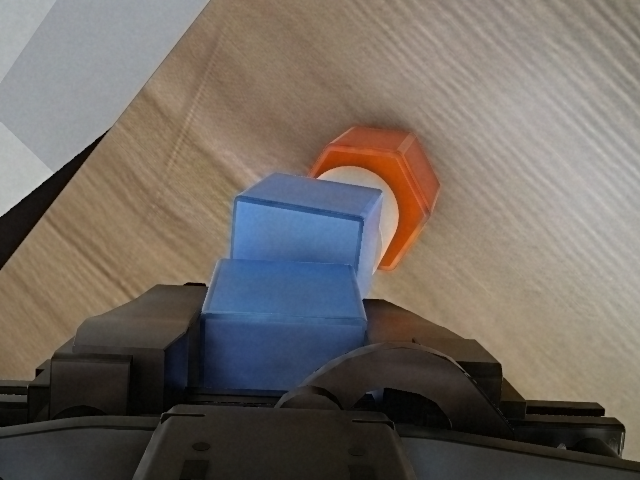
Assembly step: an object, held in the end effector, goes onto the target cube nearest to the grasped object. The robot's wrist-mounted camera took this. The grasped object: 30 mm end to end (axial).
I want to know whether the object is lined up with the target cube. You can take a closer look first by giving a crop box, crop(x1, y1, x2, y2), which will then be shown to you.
crop(110, 50, 470, 410)
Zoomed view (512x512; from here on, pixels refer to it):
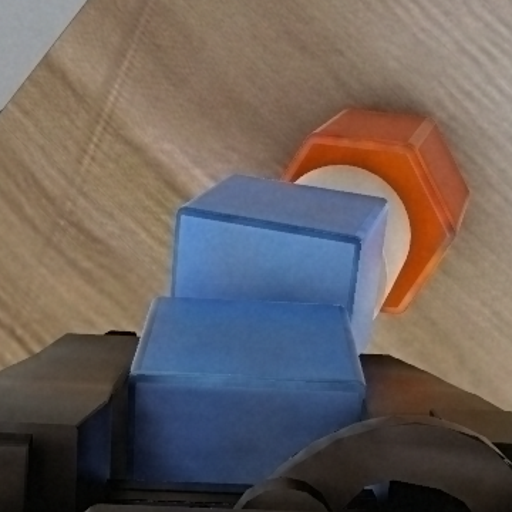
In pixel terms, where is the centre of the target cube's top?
[258, 308]
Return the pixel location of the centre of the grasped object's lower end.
[245, 389]
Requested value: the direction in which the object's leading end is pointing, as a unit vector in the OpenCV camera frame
[-0.04, -0.29, 0.96]
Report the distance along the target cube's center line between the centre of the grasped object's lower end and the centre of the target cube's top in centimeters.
0.71 cm
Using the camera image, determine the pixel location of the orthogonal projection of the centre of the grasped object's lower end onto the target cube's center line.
[245, 323]
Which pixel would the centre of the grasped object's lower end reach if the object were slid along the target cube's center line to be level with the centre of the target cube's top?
[257, 371]
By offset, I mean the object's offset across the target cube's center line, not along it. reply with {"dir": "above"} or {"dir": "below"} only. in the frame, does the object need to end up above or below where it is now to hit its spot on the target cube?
{"dir": "above"}
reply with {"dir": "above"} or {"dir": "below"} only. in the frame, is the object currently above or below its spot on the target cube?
{"dir": "below"}
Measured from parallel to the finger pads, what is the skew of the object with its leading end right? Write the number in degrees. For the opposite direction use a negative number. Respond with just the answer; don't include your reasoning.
0
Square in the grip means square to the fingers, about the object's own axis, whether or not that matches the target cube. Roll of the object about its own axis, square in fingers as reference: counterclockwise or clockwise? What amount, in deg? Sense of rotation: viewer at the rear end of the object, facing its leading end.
0°
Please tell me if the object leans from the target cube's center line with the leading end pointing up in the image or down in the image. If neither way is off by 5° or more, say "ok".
ok
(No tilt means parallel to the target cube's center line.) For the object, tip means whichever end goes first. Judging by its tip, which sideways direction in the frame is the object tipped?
Left
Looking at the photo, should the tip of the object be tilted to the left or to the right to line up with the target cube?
To the right.
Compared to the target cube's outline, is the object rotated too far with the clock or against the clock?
against
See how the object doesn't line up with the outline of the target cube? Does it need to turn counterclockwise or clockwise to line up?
clockwise
